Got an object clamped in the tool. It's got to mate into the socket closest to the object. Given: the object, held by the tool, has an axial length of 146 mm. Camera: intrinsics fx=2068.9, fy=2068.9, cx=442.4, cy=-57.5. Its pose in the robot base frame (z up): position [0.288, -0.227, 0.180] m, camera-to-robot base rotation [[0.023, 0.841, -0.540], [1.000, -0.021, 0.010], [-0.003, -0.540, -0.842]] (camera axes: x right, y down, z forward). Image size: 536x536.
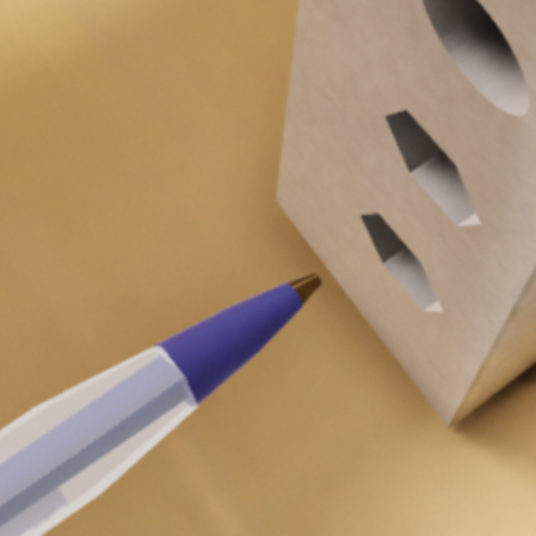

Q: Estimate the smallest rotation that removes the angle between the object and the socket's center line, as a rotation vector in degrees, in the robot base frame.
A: [4, 3, 0]
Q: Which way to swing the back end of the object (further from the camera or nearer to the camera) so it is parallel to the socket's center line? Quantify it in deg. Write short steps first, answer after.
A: If it were straight, the object would be seen about 78° from end-on
It's seen about 74° from end-on
Its back end leans 78 - 74 = 4° nearer to the camera, so its leading end points further from the camera
Final answer: Further, 4 degrees
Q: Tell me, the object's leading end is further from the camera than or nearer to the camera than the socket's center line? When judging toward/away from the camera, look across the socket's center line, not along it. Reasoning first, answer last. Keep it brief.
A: Leading end at [319, 277], socket at [431, 169]
Gap along the axis ≈ 10.6 mm
Pushed straight in, it lands at [431, 196]
Its miss has a component of 15.9 px further from the camera
Scale that way ≈ 3.56 px/mm
Offset = 15.9 / 3.56 = 4.5 mm
Final answer: Further
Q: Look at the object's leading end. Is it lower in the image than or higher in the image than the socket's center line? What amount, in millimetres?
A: Lower, 1.7 mm
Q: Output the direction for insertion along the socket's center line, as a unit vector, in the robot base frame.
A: [-0.60, 0.80, 0.00]
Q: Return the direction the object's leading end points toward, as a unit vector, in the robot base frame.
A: [-0.61, 0.79, -0.08]
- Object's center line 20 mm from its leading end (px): [92, 432]
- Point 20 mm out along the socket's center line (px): [210, 327]
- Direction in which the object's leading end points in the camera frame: [0.78, -0.48, 0.40]
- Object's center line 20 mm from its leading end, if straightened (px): [94, 439]
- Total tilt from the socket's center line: 5 degrees
